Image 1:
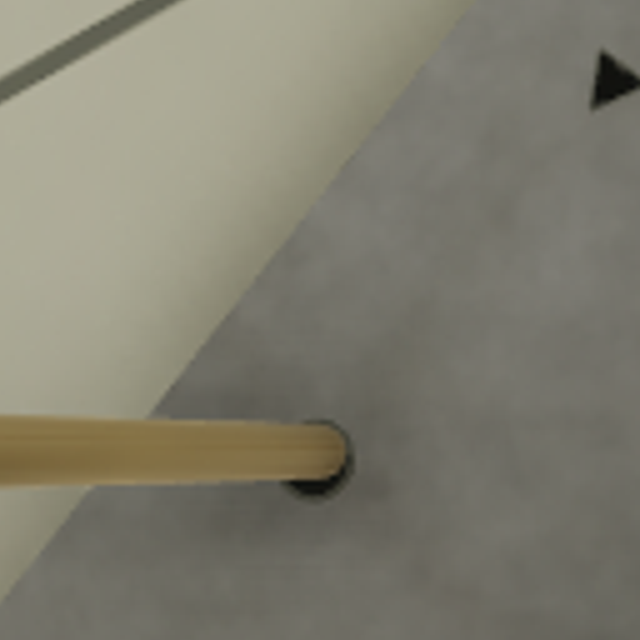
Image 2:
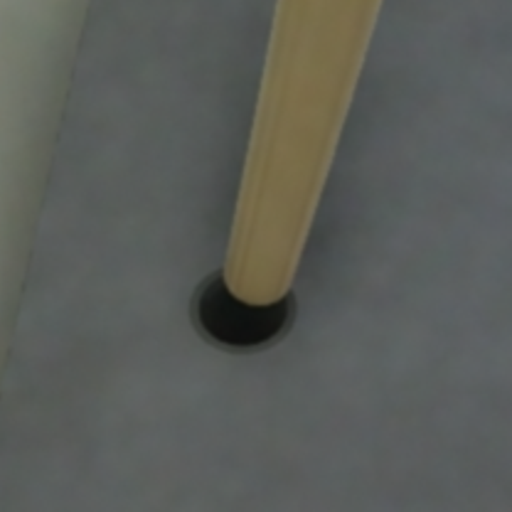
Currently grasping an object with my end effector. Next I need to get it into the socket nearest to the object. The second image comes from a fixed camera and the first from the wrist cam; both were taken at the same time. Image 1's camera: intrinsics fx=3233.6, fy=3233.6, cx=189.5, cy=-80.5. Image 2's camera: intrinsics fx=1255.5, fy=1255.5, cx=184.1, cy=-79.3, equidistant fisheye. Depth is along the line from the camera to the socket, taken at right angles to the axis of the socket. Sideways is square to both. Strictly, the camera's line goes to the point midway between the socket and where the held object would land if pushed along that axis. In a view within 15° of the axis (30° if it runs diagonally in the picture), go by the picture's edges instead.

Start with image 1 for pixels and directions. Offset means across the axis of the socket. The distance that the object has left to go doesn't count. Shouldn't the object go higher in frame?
No
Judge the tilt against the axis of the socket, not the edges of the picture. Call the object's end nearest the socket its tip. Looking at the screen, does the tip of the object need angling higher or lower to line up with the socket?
Lower
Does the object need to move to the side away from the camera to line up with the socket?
Yes
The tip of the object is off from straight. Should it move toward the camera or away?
toward
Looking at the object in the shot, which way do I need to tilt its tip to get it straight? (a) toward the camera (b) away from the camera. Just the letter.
a
